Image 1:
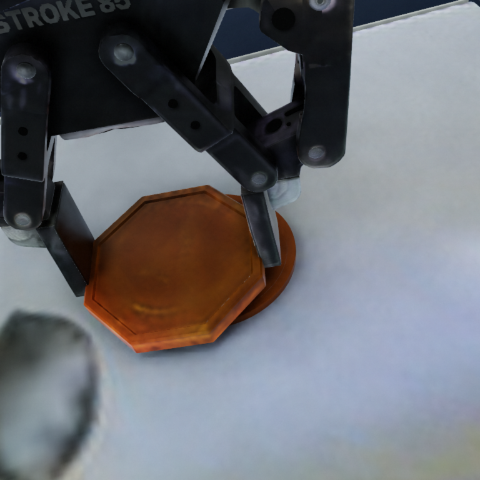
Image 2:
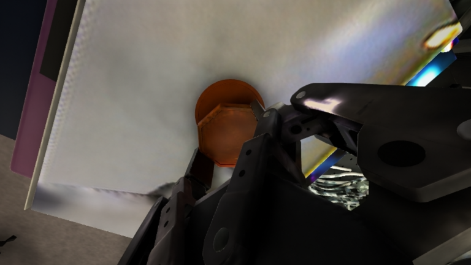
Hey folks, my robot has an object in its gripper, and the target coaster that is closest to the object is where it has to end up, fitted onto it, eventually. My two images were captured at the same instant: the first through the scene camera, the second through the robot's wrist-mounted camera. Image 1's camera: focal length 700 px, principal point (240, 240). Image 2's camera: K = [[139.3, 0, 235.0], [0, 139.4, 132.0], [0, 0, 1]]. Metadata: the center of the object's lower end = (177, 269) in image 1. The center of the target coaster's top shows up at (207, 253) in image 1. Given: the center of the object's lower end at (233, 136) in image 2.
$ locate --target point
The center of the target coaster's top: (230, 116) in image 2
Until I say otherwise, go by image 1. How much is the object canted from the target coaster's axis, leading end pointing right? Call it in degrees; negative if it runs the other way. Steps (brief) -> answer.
Leading end at (177, 269)
10 mm back along its center line: (170, 253)
If it were straight, that would be at (172, 251)
The difference has a component of 2.7 px left
At about 2.89 px/mm, that's 2.7 / 2.89 = 0.9 mm
Its rear end leans asin(0.9 / 10) = 5° that way, so its leading end points right
So: 5
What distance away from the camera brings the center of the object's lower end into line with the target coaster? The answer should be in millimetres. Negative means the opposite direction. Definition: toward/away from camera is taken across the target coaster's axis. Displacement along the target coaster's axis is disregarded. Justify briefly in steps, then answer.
Image 1: leading end at (177, 269), target coaster at (207, 253)
Image 2: leading end at (233, 136), target coaster at (230, 116)
Let g be the gap along the axis, d the offset away from image 1's camera, and s the offset to the right in image 1
s ≈ -12.2 mm
In image 1 it looks -3.2 mm out along the axis: 0.69 g + 0.72 d + 0.02 s = -3.2
In image 2 it looks 18.8 mm out along the axis: 0.29 g - 0.66 d - 0.69 s = 18.8
Solving: g = 8.3 mm, d = -12.1 mm
So: 12.1
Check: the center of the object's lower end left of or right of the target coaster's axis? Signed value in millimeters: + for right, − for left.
-12.2
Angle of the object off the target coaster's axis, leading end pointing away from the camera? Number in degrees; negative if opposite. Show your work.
If it were straight, the object would be seen about 43° from end-on
It's seen about 39° from end-on
Its rear end leans 43 - 39 = 4° closer to the camera, so its leading end points farther from the camera
So: 4
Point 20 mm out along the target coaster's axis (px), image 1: (198, 216)
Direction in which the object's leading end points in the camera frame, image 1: [0.20, 0.60, 0.78]
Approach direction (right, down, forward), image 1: [0.13, 0.68, 0.72]
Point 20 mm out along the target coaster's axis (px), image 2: (231, 123)
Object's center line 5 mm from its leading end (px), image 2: (234, 139)
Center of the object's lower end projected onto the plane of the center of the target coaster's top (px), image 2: (233, 133)
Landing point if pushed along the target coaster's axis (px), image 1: (182, 284)
